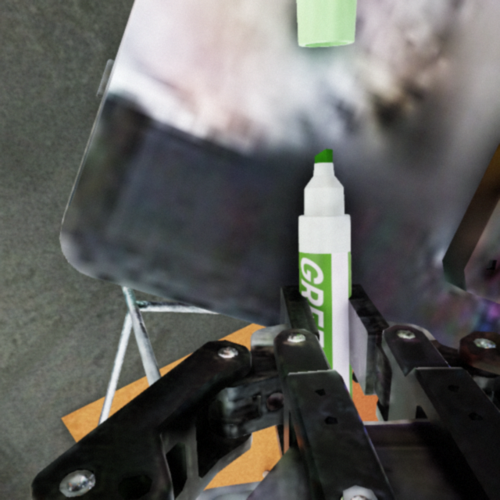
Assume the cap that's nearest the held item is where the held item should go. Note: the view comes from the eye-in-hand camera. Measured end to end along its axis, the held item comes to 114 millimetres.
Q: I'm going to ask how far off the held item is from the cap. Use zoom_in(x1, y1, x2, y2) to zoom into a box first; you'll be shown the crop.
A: zoom_in(150, 0, 460, 310)
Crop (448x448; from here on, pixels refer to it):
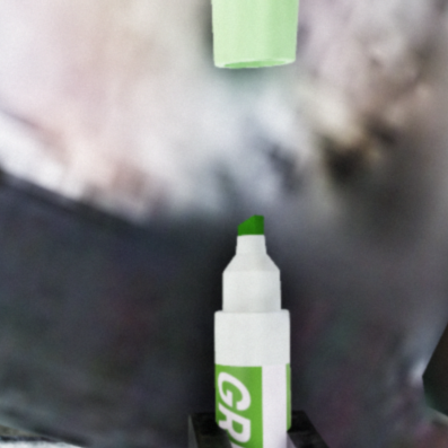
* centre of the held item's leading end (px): x=252, y=216
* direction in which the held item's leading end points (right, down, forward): [-0.03, -0.99, -0.10]
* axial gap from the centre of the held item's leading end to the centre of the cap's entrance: 32 mm
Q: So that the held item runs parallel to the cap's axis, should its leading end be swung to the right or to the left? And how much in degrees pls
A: right, 1°
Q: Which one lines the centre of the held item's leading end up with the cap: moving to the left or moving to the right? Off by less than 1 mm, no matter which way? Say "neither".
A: neither
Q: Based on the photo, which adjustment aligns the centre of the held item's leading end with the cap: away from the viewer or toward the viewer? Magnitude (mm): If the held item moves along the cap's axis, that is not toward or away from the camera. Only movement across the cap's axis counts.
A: Hard to tell from this view: somewhere between 5 mm toward and 6 mm away. I'd look again from closer, or from another side.
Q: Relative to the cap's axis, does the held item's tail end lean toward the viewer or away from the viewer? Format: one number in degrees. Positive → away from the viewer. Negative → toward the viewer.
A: -13
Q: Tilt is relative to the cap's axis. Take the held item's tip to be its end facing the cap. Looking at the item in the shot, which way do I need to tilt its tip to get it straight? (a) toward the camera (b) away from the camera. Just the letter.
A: a
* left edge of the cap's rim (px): x=223, y=65
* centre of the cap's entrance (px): x=254, y=63
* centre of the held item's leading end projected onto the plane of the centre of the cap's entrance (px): x=254, y=63
